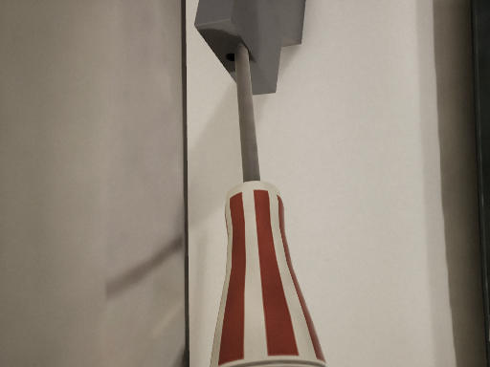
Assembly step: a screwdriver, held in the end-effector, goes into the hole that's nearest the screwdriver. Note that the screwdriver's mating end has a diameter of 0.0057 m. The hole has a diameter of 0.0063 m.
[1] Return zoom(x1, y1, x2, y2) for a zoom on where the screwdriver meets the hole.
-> zoom(160, 0, 300, 140)
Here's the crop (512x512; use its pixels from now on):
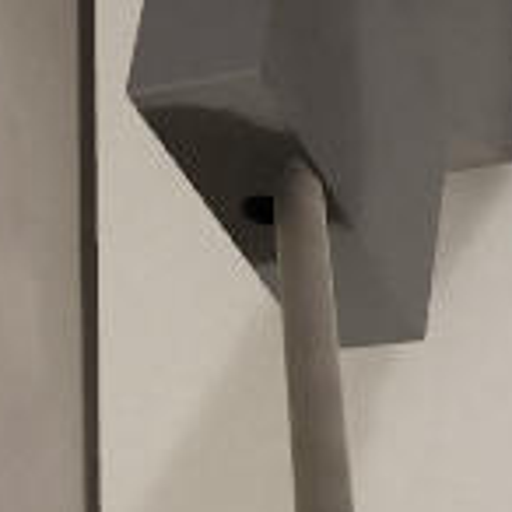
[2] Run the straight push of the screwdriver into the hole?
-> Not yet. Swing the screwdriver's rear end 7.9 degrees to the left and 18.5 degrees away from the viewer, pivoting on its leading end. Shift the screwdriver 2.3 mm to the left and 12.8 mm away from the viewer. Then slide it straight in.
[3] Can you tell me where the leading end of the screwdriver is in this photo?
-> x=294, y=154
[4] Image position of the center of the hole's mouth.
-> x=266, y=210
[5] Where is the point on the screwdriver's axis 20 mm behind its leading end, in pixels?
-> x=303, y=269
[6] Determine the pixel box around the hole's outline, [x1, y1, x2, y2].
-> [240, 194, 291, 225]
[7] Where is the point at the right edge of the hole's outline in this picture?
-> x=291, y=215
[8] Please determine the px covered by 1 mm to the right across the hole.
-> 8.2
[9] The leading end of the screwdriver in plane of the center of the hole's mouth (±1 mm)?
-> Yes
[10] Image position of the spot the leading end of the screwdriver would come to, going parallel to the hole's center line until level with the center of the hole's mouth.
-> x=295, y=149
